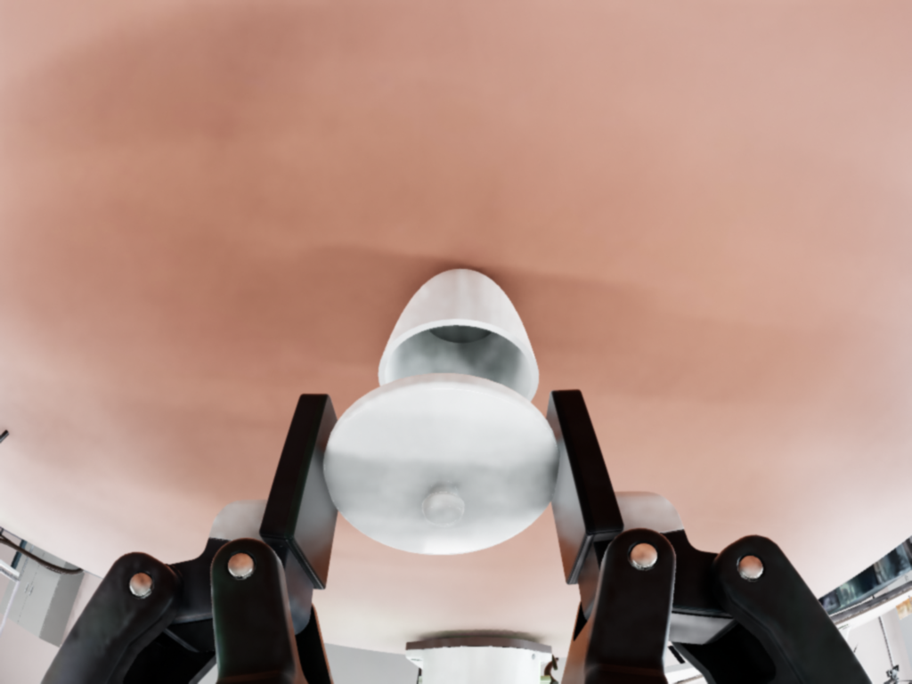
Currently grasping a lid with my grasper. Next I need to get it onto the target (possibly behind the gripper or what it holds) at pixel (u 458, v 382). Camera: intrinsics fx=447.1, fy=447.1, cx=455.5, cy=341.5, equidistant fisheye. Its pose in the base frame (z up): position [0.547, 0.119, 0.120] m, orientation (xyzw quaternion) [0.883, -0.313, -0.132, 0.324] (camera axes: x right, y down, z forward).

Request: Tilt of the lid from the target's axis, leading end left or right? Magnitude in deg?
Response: Left, 4°
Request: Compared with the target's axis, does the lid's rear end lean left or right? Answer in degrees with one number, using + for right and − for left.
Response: 4
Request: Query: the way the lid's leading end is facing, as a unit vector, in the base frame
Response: [-0.21, -0.14, -0.97]
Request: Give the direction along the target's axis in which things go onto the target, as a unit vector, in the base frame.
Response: [0.00, 0.00, -1.00]
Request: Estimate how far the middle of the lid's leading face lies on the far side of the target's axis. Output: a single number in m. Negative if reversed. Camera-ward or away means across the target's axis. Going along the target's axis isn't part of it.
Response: -0.0022
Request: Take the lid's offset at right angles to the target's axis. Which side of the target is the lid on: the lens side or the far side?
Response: the lens side
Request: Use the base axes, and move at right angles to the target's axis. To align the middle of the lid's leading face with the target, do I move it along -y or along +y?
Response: -y
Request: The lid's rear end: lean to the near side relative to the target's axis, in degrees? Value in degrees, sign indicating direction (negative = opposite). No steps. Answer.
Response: 14
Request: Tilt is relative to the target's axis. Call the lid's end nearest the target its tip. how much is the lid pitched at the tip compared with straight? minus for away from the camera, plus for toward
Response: -14°
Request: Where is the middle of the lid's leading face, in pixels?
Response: [442, 471]
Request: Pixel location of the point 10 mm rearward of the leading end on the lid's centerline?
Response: [443, 504]
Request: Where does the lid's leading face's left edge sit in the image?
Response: [327, 467]
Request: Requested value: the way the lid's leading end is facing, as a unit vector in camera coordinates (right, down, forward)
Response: [-0.04, -0.45, 0.89]
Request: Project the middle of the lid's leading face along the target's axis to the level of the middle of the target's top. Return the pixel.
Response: [447, 376]
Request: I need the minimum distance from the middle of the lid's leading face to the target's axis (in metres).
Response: 0.0037 m
